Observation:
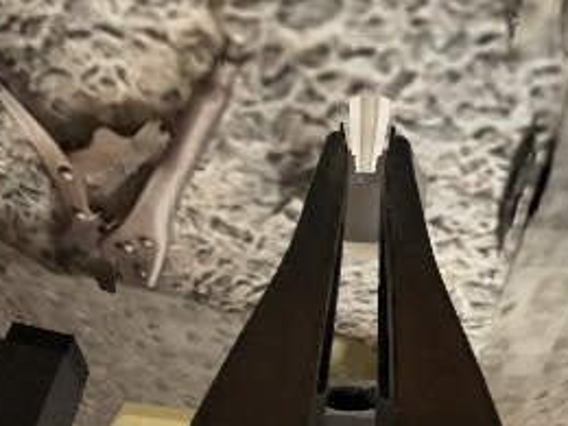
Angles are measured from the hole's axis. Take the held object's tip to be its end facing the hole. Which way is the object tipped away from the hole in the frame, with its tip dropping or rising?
rising

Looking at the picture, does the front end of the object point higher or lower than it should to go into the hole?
higher

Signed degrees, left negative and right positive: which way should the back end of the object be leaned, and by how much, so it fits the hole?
-13°

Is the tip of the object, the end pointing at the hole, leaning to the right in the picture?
No

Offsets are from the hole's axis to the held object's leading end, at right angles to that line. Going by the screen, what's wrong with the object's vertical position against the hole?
It's low

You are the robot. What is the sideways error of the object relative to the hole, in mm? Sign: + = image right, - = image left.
+2.2 mm
